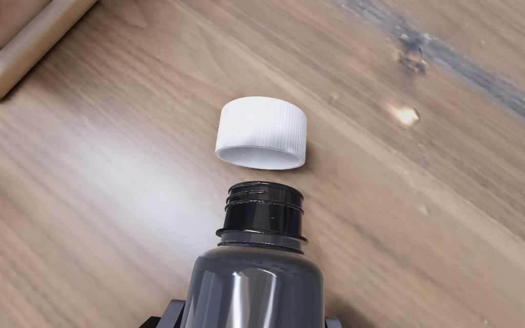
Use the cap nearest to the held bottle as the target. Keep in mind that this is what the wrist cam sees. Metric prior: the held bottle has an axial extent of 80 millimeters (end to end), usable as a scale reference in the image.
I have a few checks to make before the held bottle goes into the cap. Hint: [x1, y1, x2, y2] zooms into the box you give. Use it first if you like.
[130, 80, 370, 320]
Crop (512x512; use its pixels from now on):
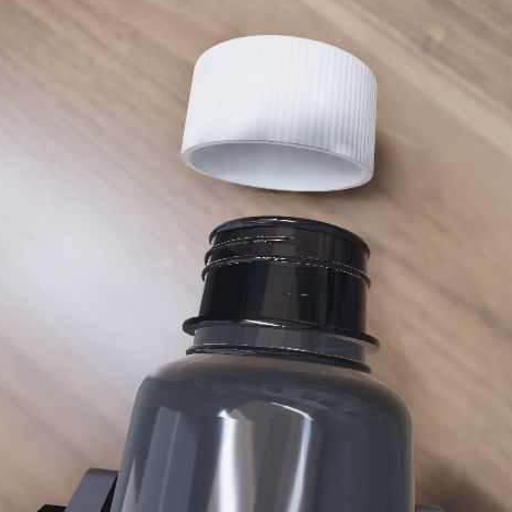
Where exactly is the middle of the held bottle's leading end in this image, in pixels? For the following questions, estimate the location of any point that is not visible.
(289, 244)
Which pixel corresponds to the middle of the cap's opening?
(276, 170)
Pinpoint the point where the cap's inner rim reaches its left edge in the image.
(189, 161)
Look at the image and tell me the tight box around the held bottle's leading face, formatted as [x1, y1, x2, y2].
[209, 212, 370, 268]
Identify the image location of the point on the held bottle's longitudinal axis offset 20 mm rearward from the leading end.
(279, 348)
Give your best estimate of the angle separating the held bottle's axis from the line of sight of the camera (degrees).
71.1
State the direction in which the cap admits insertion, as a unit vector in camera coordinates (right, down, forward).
[0.10, -0.97, 0.23]
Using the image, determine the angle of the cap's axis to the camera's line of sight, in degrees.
75.6
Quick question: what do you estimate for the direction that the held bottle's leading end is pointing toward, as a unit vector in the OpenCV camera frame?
[0.10, -0.88, 0.46]
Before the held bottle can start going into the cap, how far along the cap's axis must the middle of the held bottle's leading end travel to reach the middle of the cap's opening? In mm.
13.3 mm
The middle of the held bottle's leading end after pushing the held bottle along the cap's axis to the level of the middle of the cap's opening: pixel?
(295, 181)
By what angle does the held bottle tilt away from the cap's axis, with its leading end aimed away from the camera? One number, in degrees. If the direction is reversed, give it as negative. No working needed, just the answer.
13.9
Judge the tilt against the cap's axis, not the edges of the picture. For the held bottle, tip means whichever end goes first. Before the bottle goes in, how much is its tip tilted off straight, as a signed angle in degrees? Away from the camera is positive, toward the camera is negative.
+13.9°
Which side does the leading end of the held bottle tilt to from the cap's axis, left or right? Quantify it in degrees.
0.4° right
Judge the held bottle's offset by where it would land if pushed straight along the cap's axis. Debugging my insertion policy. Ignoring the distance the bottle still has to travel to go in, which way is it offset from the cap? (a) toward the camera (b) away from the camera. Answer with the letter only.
b
